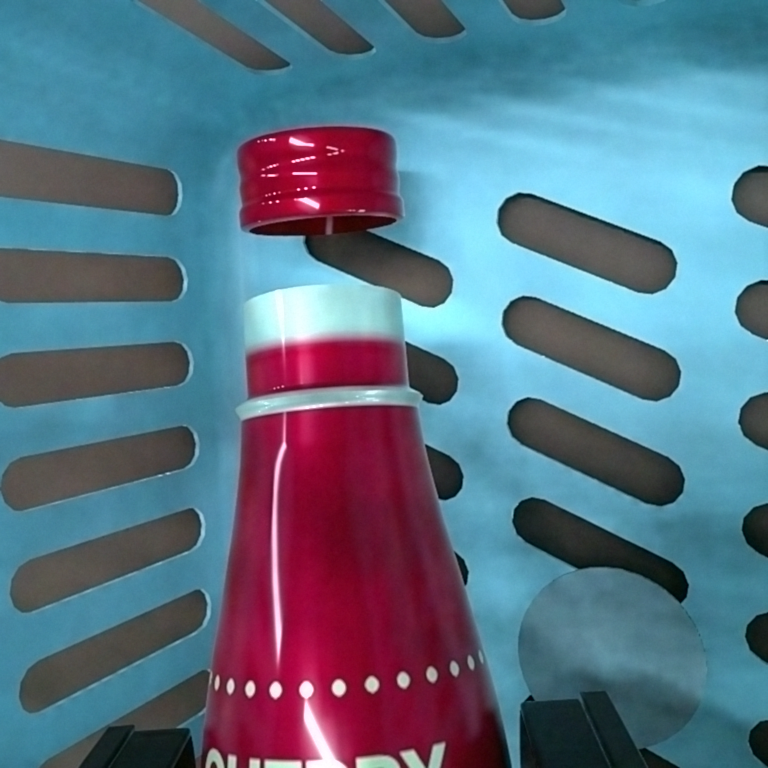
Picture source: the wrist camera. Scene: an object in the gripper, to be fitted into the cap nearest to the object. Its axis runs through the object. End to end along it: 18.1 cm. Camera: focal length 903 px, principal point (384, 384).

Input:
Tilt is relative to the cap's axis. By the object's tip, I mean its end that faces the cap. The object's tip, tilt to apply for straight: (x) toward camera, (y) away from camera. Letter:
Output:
x
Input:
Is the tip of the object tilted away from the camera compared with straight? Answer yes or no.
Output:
yes
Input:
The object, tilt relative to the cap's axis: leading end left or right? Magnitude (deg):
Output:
right, 1 degree
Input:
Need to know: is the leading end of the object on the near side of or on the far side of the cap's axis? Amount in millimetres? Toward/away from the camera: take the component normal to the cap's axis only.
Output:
near side, 16.7 mm
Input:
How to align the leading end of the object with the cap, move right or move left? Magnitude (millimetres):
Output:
right, 1.4 mm
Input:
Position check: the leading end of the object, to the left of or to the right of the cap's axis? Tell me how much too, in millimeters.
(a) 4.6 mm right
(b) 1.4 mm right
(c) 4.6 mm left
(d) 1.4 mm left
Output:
d
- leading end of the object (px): (322, 304)
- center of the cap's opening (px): (323, 226)
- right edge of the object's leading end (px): (401, 298)
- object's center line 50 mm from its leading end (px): (342, 585)
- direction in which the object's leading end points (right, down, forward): [-0.08, -0.99, 0.13]
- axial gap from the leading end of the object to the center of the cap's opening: 15.9 mm
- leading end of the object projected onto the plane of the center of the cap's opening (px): (314, 215)
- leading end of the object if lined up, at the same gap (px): (330, 306)
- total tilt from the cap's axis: 11 degrees
